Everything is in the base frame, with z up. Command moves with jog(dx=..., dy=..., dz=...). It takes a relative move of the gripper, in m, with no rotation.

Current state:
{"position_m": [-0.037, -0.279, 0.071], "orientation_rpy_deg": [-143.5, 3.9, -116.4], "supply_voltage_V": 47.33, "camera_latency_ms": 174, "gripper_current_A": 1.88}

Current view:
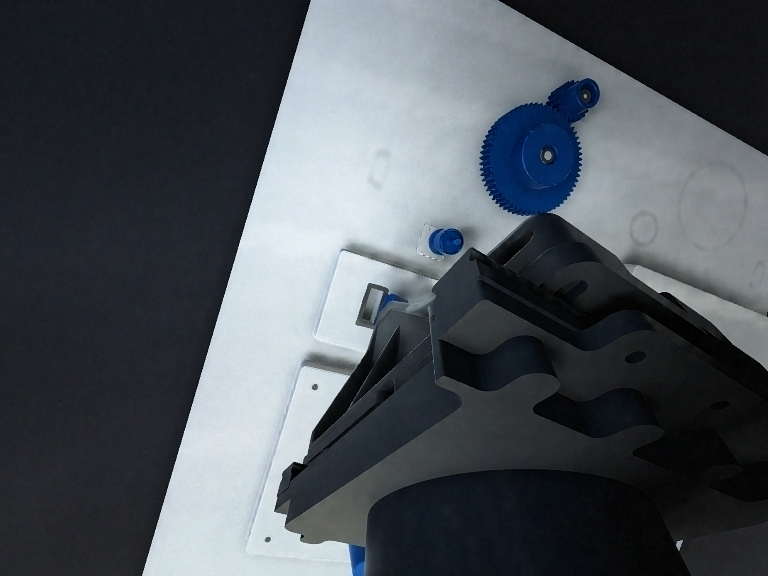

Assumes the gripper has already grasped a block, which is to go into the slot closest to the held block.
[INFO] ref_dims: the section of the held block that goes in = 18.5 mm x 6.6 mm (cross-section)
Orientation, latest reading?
[-143.5, 3.9, -116.4]
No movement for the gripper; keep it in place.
jog(dx=0.000, dy=0.000, dz=0.000)
